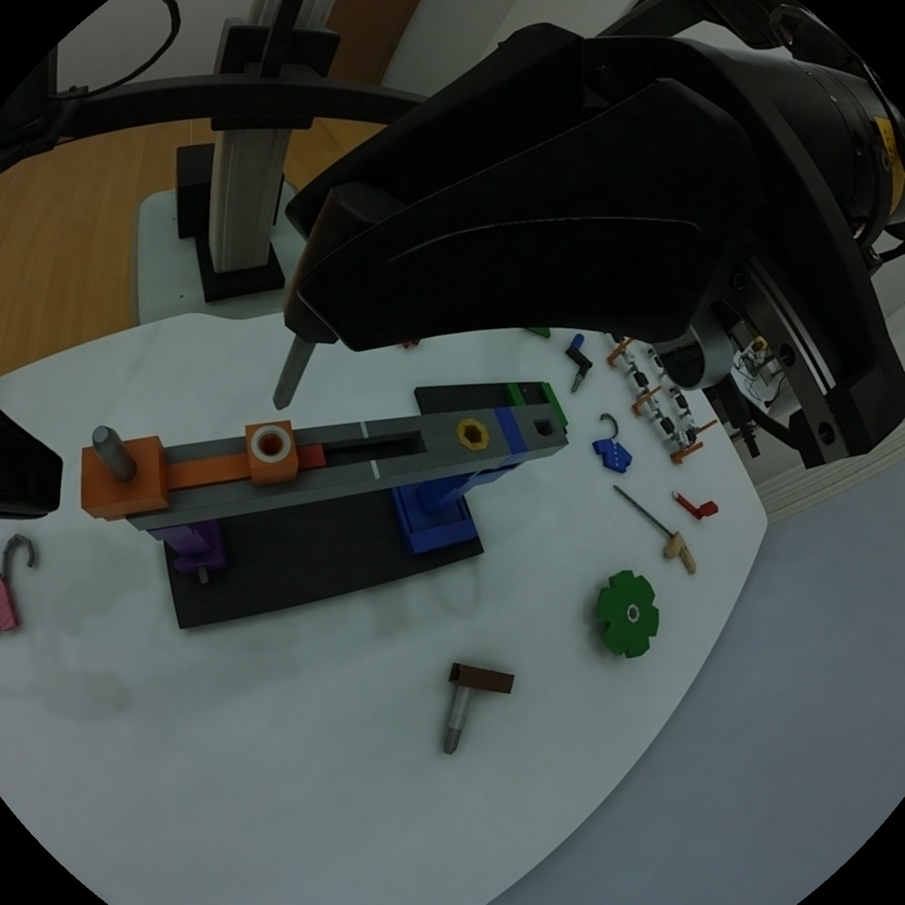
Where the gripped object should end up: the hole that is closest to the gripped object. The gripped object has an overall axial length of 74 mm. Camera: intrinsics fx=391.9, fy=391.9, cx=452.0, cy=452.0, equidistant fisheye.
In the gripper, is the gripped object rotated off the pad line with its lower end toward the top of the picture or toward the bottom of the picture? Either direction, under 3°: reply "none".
none
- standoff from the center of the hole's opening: 24.6 mm
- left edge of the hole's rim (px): [257, 442]
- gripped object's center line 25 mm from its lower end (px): [297, 359]
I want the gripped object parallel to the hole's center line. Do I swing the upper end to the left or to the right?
left
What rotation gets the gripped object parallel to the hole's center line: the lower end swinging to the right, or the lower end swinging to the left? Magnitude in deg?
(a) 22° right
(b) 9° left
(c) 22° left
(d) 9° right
d
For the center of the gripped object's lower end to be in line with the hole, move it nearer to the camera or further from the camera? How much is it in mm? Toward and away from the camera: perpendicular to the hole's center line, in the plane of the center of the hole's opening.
0.3 mm nearer
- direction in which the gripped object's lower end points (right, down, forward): [-0.54, 0.43, 0.72]
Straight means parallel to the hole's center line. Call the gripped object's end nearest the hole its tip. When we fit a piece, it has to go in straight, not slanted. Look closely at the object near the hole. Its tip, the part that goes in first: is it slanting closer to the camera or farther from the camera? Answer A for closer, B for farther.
A
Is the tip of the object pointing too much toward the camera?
Yes
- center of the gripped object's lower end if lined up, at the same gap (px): [272, 408]
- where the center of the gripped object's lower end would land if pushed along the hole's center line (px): [275, 442]
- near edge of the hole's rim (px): [270, 456]
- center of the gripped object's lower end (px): [278, 408]
